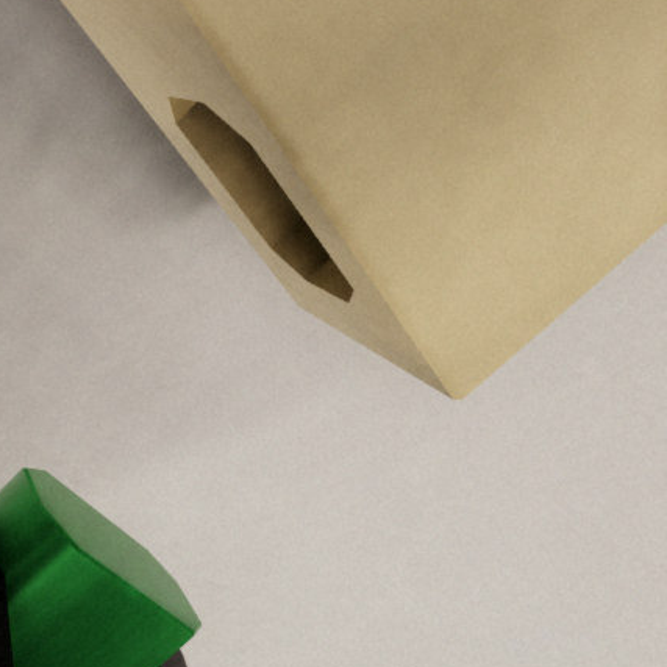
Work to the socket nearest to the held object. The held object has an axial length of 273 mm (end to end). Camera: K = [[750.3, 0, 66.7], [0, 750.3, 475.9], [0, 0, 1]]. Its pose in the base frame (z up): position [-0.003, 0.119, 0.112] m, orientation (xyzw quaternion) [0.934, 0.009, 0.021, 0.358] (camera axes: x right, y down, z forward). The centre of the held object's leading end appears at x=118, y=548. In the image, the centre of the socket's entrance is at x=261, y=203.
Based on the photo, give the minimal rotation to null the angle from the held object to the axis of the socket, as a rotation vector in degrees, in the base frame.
[0, 0, -1]
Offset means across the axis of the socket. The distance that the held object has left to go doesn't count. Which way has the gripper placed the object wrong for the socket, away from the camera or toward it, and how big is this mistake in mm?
Toward the camera, 12.9 mm.
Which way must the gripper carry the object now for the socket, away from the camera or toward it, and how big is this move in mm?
Away from the camera, 12.9 mm.
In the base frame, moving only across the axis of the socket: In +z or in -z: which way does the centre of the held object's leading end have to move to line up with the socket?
-z
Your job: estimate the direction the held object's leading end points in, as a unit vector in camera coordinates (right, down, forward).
[0.69, -0.69, -0.20]
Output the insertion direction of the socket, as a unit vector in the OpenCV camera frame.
[0.70, -0.68, -0.20]
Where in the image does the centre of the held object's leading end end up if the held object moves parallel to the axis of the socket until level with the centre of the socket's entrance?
x=400, y=288
